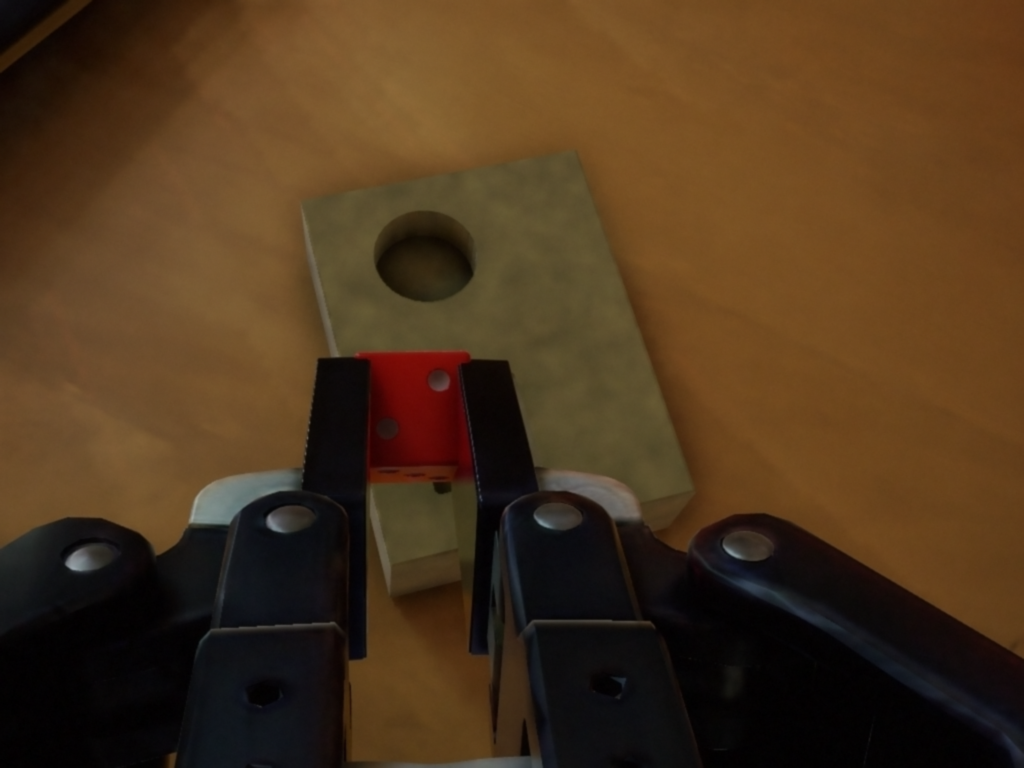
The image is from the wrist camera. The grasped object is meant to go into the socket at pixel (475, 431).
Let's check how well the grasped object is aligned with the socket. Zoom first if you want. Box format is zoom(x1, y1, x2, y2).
zoom(110, 220, 630, 740)
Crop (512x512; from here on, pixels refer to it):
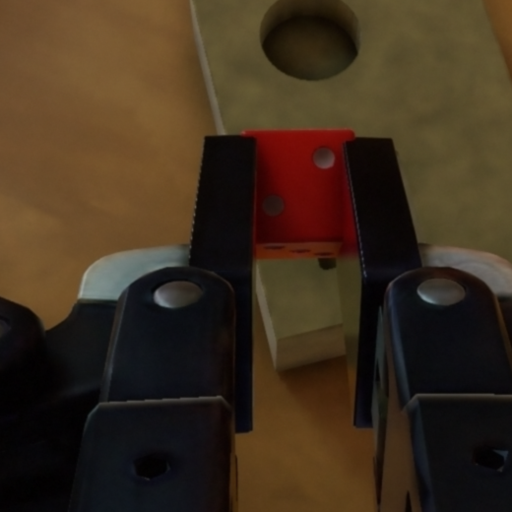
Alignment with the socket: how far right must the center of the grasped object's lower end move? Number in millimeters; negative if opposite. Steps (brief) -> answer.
Bottom at [297, 206], socket at [360, 208]
Gap along the axis ≈ 31.9 mm
Pushed straight in, it lands at [293, 271]
Its miss has a component of 57.1 px left
Scale that way ≈ 5.78 px/mm
Offset = 57.1 / 5.78 = 9.9 mm
=> 9.9
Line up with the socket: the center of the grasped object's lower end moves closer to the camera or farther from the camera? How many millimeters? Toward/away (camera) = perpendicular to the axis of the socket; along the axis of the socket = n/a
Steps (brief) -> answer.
Bottom at [297, 206], socket at [360, 208]
Gap along the axis ≈ 31.9 mm
Pushed straight in, it lands at [293, 271]
Its miss has a component of 72.3 px closer to the camera
Scale that way ≈ 5.47 px/mm
Offset = 72.3 / 5.47 = 13.2 mm
=> Farther, 13.2 mm
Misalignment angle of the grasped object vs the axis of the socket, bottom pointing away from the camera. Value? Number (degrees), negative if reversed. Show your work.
If it were straight, the grasped object would be seen about 21° from end-on
It's seen about 11° from end-on
Its tail end leans 21 - 11 = 10° closer to the camera, so its bottom points farther from the camera
=> 10
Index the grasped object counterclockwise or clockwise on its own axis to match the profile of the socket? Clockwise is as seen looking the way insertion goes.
Counterclockwise
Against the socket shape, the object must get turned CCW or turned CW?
CCW
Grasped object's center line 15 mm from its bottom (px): [298, 185]
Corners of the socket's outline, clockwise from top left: [294, 170], [397, 148], [426, 245], [320, 271]
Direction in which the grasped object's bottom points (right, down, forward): [-0.09, 0.23, 0.97]
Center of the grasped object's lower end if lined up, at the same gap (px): [375, 134]
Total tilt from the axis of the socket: 10°
